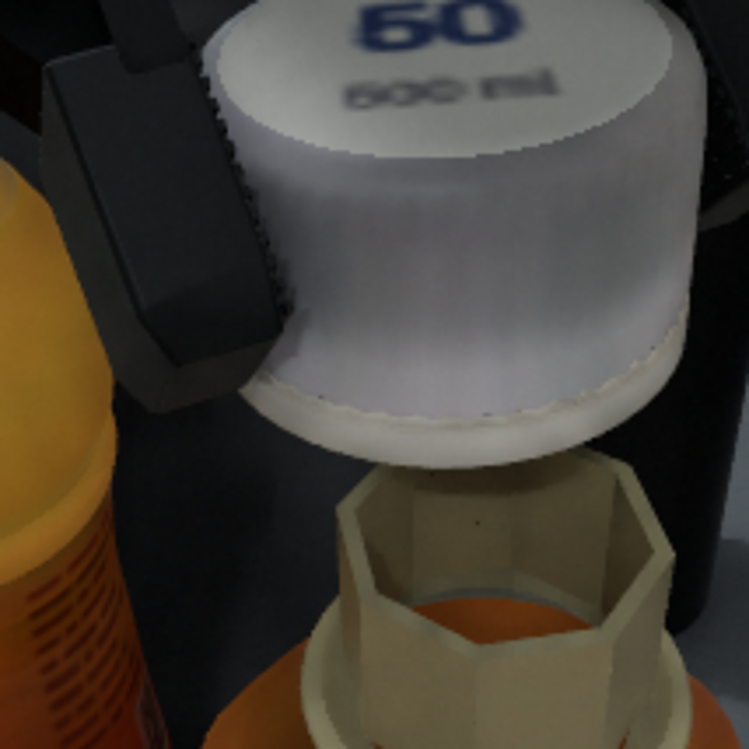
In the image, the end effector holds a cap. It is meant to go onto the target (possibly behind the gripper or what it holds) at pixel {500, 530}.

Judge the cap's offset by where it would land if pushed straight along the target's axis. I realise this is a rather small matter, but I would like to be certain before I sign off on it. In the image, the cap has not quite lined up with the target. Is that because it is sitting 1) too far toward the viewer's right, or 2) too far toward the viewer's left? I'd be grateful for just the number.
2
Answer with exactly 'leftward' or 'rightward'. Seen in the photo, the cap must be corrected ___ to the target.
rightward
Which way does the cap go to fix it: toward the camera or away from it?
Away from the camera, 1.2 mm.
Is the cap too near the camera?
Yes
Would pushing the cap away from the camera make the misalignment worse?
No
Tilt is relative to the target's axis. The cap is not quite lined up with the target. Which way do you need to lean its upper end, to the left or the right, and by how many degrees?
To the right, 2°
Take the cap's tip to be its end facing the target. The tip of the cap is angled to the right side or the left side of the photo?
It is angled to the right side.
